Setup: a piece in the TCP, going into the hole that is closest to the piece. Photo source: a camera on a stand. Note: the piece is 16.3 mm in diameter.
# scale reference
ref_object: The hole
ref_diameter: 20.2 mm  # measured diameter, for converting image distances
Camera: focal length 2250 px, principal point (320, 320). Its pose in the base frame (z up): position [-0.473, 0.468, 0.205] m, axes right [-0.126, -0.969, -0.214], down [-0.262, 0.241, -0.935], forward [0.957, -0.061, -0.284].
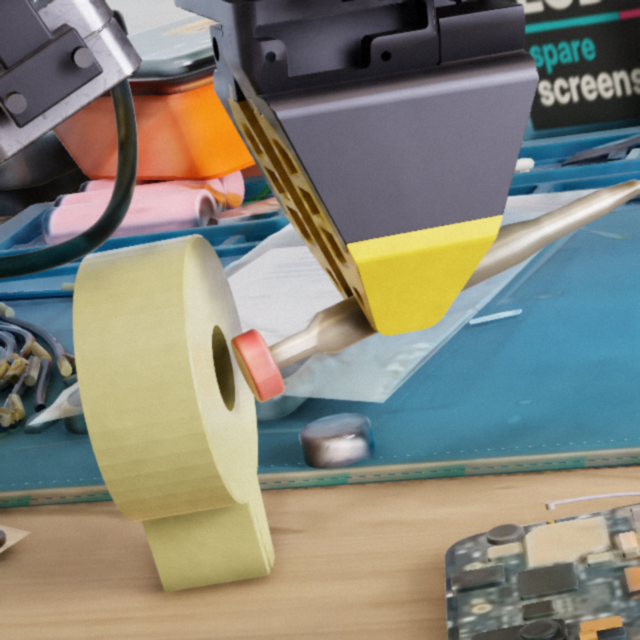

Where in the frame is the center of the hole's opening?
(223, 368)
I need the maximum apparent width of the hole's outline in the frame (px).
87 px
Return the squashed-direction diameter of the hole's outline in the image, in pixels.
18 px
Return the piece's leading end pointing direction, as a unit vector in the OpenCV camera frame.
[-0.89, 0.42, -0.15]
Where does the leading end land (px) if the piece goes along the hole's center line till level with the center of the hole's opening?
(223, 375)
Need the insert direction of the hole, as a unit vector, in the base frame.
[0.23, 0.97, 0.00]
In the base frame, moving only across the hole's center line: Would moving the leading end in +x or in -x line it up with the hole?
+x
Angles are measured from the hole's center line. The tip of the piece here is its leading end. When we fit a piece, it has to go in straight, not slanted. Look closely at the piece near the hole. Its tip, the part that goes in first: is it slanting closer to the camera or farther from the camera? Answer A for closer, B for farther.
A
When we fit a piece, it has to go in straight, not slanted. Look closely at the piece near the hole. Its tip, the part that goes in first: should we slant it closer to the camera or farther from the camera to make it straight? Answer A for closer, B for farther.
B
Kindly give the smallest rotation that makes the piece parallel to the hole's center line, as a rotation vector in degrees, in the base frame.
[9, -2, -21]
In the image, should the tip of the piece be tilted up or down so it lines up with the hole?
up
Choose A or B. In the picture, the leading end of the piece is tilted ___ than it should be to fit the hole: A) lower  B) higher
A
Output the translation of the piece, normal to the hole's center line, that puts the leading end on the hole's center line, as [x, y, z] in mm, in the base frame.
[2.1, -0.5, 1.0]
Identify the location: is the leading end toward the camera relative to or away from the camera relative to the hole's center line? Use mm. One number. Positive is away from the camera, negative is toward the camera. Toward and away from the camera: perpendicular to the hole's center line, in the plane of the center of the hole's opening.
-1.7
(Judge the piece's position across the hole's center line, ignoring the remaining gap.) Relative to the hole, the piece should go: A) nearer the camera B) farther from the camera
B
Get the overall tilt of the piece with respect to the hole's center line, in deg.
23 deg
